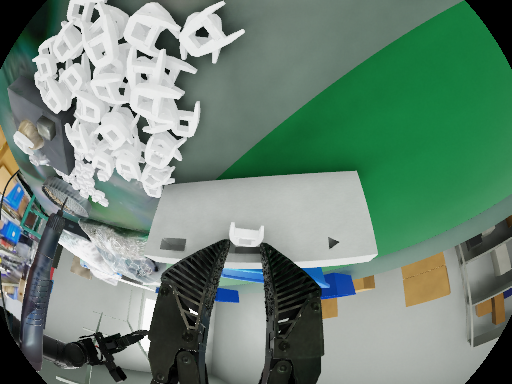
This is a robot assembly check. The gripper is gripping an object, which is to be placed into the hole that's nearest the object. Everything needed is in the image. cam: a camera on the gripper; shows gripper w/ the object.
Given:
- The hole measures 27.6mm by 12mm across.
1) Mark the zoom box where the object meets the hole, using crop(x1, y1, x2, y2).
crop(200, 190, 300, 290)
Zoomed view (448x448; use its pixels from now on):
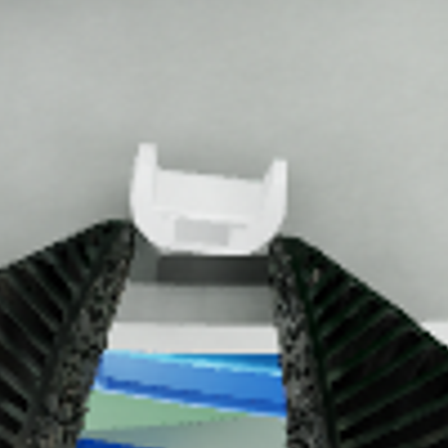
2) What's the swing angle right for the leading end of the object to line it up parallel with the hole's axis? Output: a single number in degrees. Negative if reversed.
16
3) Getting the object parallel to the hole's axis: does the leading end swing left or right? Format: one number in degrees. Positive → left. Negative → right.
-16
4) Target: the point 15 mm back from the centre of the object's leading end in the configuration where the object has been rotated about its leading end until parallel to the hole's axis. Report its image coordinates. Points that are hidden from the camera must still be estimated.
(180, 201)
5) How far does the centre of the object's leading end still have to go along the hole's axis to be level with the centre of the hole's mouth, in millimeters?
4.6 mm
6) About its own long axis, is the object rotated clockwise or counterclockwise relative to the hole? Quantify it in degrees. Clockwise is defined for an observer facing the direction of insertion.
2 degrees clockwise
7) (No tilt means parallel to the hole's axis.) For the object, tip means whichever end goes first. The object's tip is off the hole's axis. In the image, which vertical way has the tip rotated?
Up
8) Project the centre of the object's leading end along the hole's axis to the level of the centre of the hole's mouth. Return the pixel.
(207, 243)
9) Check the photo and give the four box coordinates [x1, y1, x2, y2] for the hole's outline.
[125, 219, 282, 285]
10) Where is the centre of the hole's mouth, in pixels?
(203, 253)
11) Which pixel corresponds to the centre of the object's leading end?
(201, 234)
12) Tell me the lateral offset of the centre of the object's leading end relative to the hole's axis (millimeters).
1.9
